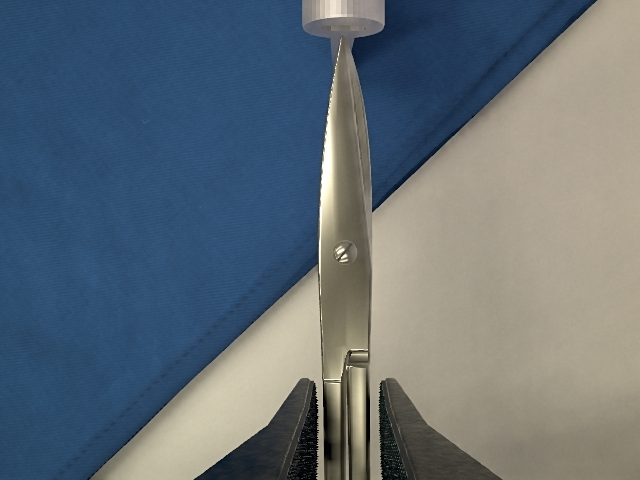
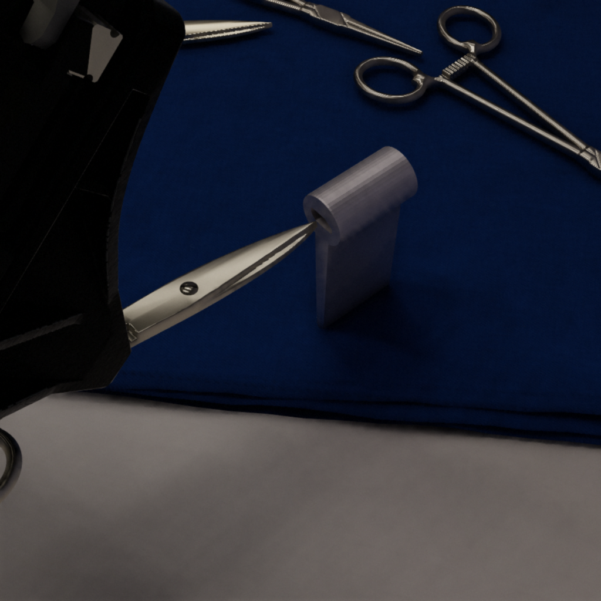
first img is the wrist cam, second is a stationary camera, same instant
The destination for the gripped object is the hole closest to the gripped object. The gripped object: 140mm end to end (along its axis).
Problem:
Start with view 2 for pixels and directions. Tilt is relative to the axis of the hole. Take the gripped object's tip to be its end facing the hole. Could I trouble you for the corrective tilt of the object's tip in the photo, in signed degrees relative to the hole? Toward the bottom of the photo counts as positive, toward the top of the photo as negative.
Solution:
-3°
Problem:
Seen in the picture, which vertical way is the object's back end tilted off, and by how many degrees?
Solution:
Up, 3°
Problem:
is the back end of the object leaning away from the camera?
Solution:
no
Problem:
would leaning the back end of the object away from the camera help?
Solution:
yes
